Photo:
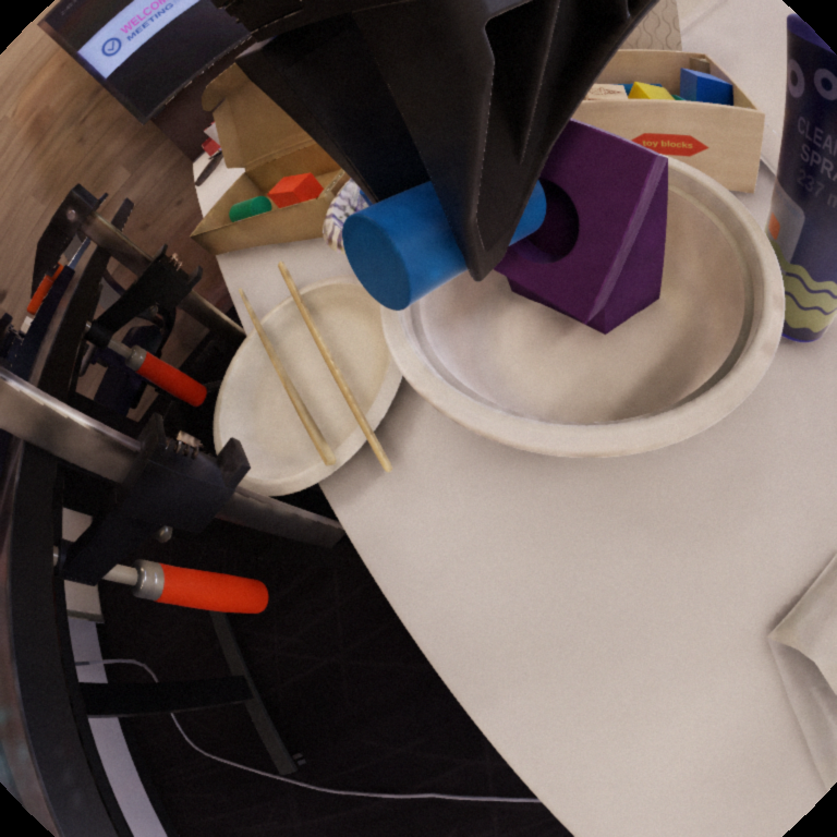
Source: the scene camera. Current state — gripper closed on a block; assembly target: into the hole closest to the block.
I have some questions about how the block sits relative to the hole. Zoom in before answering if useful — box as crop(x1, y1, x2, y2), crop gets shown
crop(260, 40, 600, 380)
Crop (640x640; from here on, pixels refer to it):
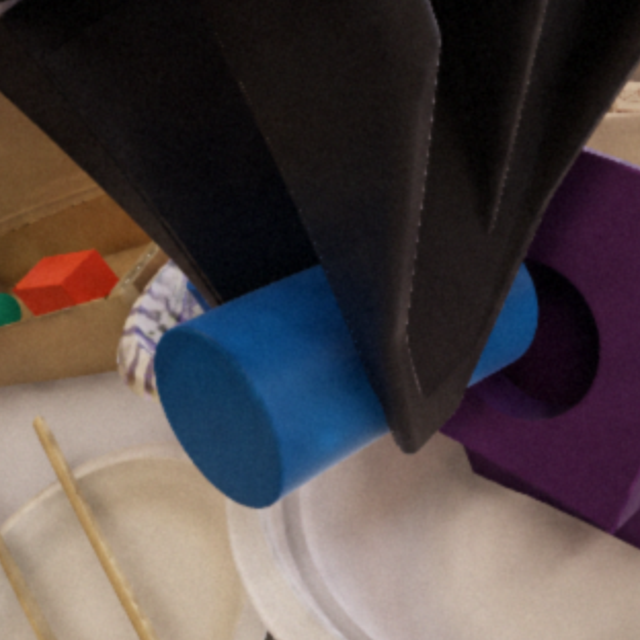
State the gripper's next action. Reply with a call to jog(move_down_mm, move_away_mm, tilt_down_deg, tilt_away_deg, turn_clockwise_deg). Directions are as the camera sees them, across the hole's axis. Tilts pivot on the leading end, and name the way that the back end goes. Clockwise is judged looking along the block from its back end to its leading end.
jog(10.6, -4.2, -7, -10, 0)
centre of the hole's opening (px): [520, 339]
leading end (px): [471, 294]
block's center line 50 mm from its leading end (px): [261, 395]
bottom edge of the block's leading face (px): [501, 366]
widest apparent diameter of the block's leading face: 157 px
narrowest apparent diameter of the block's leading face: 115 px
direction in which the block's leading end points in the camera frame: [0.74, -0.60, 0.31]
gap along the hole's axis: 5.0 mm
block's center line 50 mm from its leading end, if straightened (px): [280, 340]
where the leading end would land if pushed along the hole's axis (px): [485, 292]
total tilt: 13°
